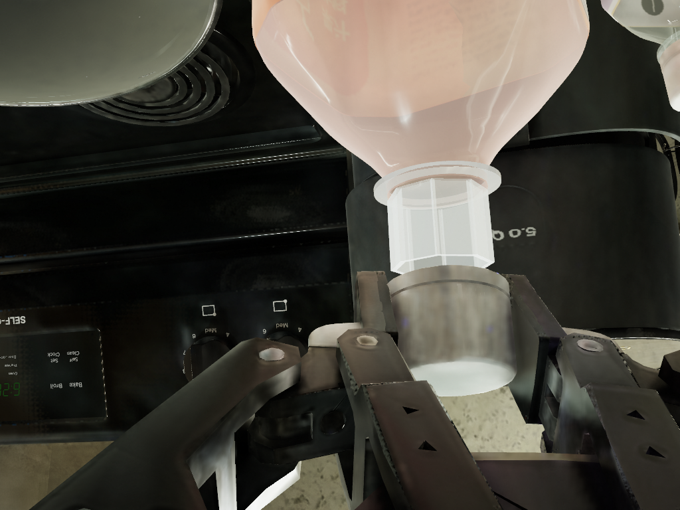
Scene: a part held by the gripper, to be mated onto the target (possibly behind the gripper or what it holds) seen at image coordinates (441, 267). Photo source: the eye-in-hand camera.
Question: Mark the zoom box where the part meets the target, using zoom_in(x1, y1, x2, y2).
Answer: zoom_in(290, 220, 510, 440)
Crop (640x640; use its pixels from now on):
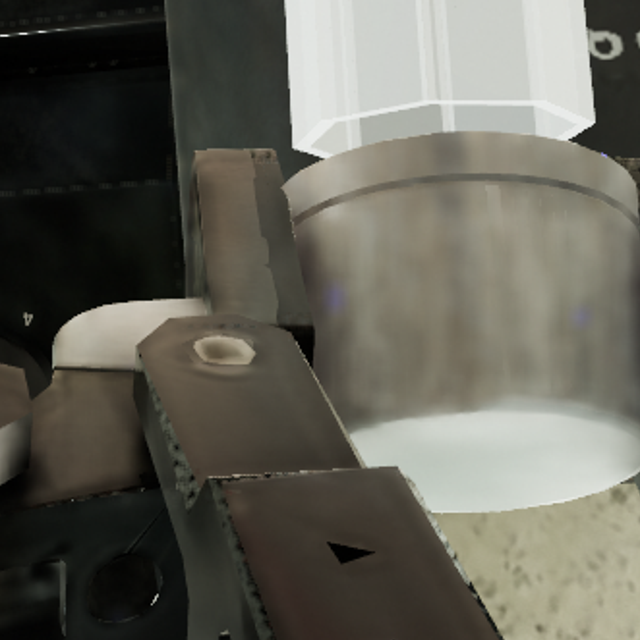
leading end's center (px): [448, 206]
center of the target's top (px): [439, 137]
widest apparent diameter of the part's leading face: 370 px
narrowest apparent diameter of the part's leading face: 152 px
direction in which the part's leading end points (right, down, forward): [0.00, -0.88, 0.48]
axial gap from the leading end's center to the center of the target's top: 0.67 cm
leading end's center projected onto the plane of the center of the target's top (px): [442, 132]
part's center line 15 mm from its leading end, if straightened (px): [462, 378]

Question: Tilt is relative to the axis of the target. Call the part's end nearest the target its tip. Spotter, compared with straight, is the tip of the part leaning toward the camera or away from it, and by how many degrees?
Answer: Away from the camera, 13°

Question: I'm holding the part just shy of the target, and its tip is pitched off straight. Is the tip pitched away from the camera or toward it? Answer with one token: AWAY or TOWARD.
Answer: AWAY

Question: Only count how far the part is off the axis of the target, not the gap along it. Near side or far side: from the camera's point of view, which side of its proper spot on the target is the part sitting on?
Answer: Near side

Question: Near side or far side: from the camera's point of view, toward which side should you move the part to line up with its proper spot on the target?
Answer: Far side
